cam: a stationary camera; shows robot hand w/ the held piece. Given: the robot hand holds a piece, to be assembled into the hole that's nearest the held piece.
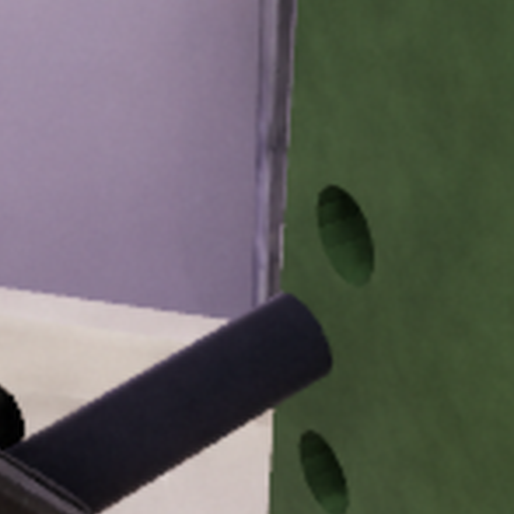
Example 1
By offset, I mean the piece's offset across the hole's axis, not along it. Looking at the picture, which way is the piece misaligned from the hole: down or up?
Down
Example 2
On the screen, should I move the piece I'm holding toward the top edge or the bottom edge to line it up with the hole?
top
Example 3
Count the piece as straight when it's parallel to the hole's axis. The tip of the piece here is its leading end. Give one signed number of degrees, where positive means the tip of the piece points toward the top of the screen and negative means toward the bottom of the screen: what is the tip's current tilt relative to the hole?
9
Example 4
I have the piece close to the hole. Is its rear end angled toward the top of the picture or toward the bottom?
Bottom
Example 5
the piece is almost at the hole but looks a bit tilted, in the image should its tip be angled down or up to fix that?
its tip should be angled down.
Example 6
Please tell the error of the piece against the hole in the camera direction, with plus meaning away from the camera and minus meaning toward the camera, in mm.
-3.9 mm
